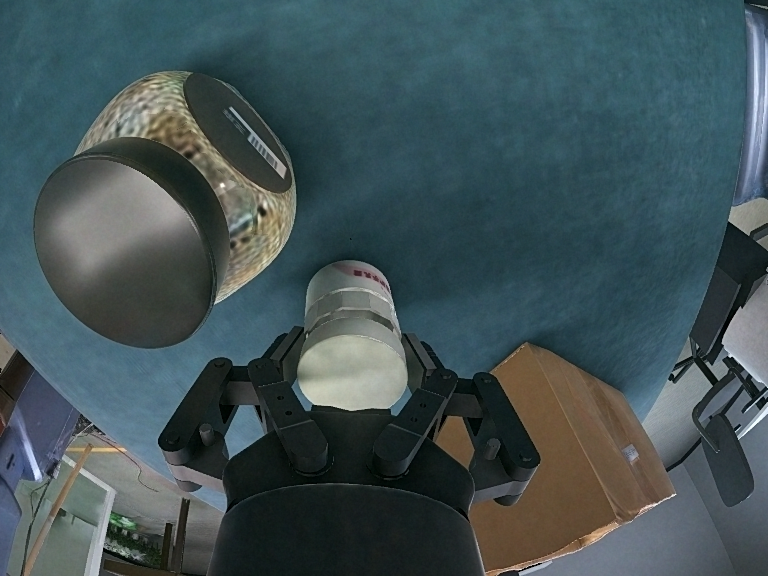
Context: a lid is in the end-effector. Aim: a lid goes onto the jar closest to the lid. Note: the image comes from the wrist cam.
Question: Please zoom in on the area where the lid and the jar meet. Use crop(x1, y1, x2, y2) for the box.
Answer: crop(250, 220, 440, 410)
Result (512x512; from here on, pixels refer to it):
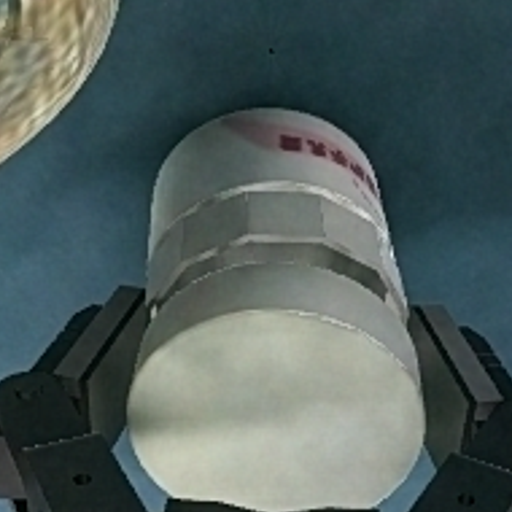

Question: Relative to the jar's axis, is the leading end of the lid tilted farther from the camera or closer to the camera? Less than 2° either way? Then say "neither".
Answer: farther

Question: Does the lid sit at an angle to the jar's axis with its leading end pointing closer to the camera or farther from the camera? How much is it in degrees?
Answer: 9° farther

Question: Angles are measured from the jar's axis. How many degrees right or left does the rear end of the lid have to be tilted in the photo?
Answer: 5° right.

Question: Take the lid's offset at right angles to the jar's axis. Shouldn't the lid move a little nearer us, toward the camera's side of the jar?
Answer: Yes
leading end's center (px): (277, 377)
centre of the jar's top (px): (276, 337)
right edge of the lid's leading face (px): (418, 372)
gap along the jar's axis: 7 mm
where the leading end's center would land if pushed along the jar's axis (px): (275, 352)
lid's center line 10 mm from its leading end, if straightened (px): (281, 417)
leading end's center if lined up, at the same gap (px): (278, 362)
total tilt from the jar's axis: 10°
